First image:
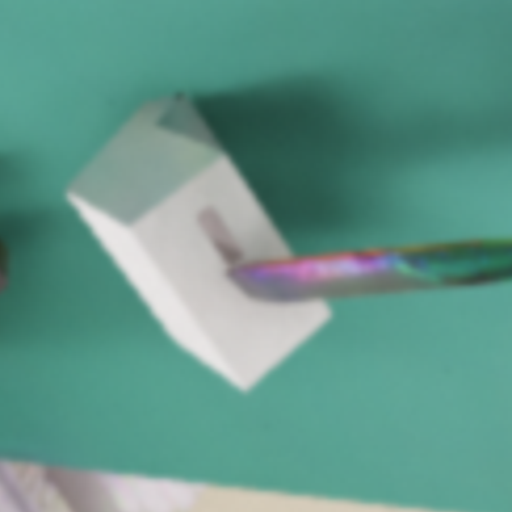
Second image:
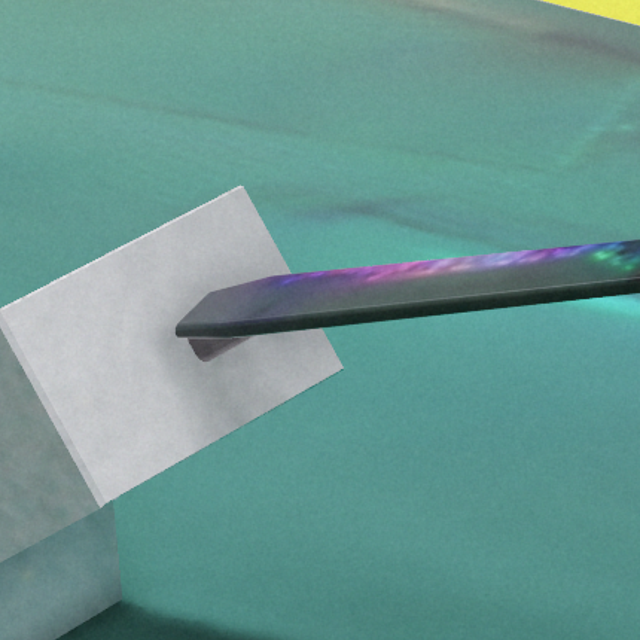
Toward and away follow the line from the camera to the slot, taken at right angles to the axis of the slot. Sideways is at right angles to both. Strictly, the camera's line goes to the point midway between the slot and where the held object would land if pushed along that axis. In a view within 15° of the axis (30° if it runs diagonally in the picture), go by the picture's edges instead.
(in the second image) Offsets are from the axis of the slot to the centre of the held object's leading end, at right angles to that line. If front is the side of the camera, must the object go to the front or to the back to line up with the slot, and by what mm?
To the back, 9.8 mm.
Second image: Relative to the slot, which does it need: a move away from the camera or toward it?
away
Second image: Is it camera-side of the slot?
Yes.
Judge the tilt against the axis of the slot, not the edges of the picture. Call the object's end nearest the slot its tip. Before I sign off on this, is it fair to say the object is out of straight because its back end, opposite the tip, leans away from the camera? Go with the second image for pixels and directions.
Yes
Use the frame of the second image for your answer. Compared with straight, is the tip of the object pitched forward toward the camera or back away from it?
The tip is pitched forward toward the camera.
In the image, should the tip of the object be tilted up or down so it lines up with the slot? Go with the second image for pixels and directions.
down
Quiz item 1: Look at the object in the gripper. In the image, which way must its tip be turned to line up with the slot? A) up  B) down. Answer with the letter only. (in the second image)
B
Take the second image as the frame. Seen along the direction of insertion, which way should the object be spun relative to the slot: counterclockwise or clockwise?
It should be spun clockwise.
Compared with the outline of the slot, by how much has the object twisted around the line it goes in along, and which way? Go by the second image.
Anticlockwise, 10.3°.
